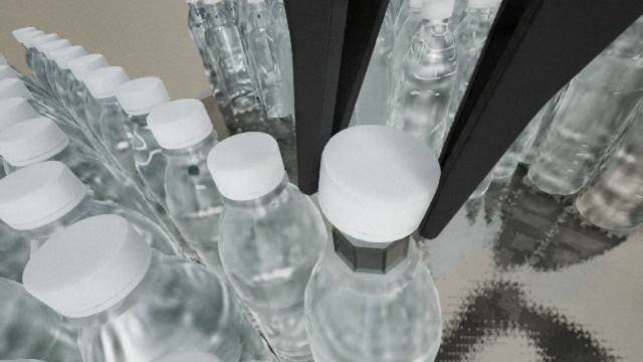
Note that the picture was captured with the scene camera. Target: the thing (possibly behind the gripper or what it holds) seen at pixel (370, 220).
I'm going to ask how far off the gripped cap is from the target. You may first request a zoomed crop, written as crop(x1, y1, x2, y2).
crop(300, 140, 470, 310)
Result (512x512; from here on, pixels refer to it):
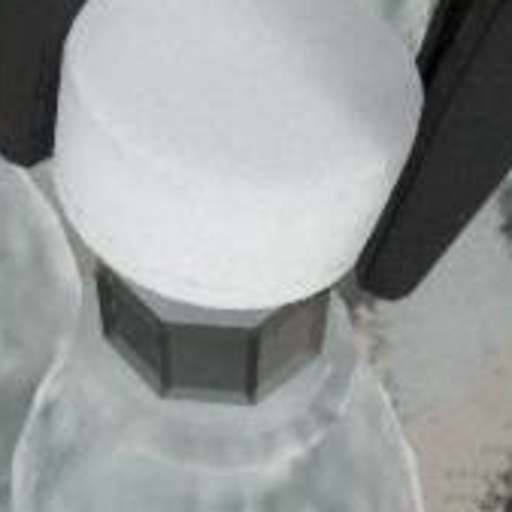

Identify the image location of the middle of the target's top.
(211, 242)

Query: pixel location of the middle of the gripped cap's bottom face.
(211, 173)

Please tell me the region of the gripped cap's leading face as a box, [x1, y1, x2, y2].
[53, 65, 373, 312]

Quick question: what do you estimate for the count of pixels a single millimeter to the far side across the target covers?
8.0

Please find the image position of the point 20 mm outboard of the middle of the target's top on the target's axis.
(213, 80)

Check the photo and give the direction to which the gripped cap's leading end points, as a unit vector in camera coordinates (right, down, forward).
[-0.05, 0.68, 0.73]

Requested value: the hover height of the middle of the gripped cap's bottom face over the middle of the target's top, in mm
8.8

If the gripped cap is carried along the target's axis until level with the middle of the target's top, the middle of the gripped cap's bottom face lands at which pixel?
(211, 238)

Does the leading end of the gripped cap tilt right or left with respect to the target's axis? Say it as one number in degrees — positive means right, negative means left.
-10

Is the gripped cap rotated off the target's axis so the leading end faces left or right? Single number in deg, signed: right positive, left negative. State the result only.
-10

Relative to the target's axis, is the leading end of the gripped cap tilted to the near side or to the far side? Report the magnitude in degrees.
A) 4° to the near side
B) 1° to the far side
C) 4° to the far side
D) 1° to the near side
C

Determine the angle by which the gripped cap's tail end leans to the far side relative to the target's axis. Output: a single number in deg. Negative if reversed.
-4
